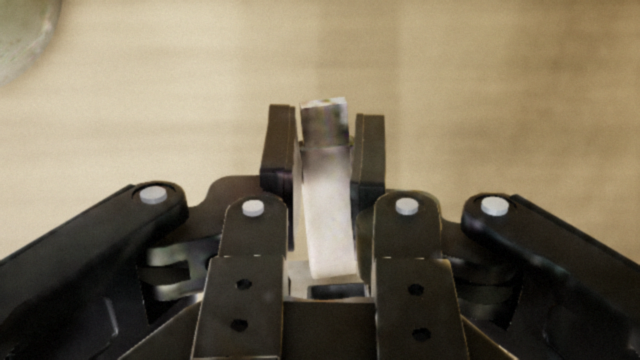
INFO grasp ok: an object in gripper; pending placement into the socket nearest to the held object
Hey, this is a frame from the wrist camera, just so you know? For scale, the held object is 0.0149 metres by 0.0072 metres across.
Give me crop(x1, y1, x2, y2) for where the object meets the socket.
crop(180, 70, 470, 360)
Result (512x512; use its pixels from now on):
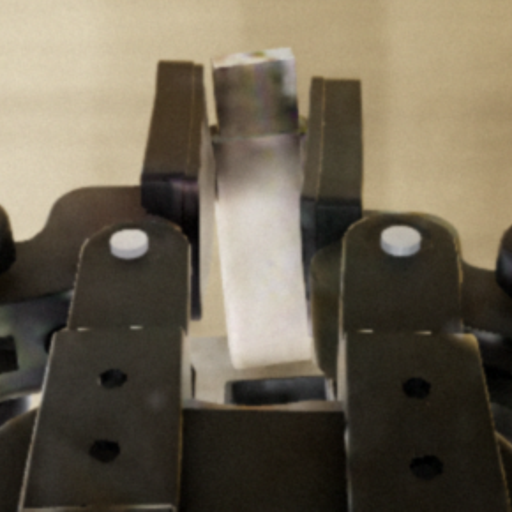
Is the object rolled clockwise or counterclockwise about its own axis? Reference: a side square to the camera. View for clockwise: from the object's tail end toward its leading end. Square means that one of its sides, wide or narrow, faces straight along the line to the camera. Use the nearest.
Counterclockwise
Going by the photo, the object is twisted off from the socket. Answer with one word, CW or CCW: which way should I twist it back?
CW
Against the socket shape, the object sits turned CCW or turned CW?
CCW
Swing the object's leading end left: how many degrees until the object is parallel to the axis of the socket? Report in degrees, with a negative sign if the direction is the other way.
-1
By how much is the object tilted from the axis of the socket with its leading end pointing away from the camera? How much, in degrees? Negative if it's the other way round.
-2
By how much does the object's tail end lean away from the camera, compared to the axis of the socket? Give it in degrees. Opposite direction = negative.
2
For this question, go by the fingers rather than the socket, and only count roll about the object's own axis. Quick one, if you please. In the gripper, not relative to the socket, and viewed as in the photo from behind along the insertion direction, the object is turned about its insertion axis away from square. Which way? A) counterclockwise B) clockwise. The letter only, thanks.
A
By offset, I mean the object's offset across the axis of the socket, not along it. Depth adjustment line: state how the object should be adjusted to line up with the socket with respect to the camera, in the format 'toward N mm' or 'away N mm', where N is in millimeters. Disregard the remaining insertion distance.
toward 6.2 mm
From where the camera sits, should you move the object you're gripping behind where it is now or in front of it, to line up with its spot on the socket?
In front
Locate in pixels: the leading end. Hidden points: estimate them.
(276, 356)
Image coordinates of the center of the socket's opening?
(279, 396)
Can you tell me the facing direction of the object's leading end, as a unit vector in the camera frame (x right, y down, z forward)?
[0.07, 0.87, 0.49]
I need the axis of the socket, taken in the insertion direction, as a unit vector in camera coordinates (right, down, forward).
[0.09, 0.85, 0.51]
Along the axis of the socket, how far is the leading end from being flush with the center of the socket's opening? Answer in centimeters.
0.33 cm
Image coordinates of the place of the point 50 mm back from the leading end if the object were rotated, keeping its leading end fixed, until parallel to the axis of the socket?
(247, 84)
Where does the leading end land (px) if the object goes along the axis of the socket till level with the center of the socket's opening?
(277, 371)
